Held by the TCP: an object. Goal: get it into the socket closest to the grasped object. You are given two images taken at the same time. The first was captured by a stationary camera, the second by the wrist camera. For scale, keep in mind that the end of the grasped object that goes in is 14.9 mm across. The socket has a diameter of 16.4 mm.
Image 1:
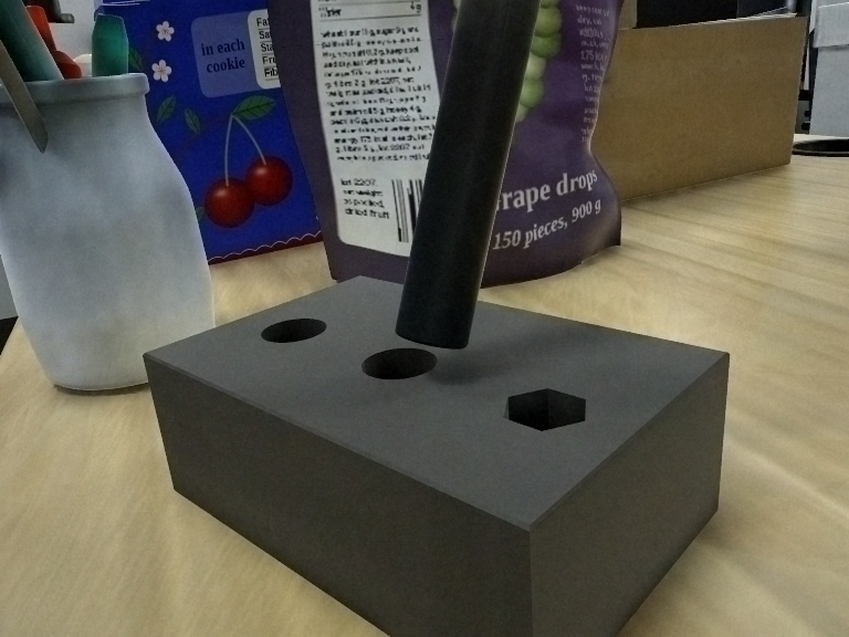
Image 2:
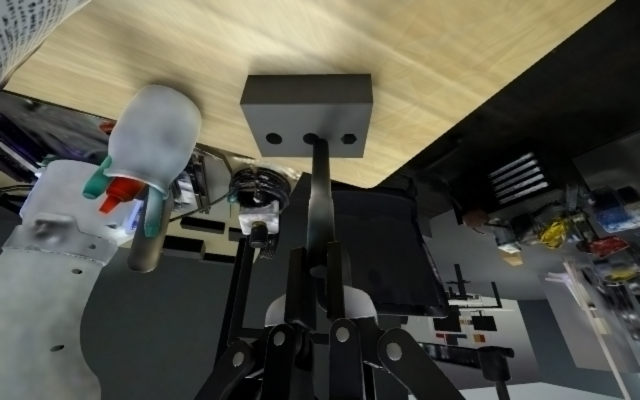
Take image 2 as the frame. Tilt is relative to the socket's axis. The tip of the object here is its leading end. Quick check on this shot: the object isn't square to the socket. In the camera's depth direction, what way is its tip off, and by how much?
Away from the camera, 20°
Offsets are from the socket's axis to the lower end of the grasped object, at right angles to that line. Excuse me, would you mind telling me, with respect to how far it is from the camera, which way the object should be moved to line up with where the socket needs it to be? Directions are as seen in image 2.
Farther from the camera
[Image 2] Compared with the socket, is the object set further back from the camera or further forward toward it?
Further forward
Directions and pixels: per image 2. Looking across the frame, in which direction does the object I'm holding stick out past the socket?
To the right.
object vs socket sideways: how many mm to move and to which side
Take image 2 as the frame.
9.9 mm, left
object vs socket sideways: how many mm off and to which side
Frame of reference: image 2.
9.9 mm, right
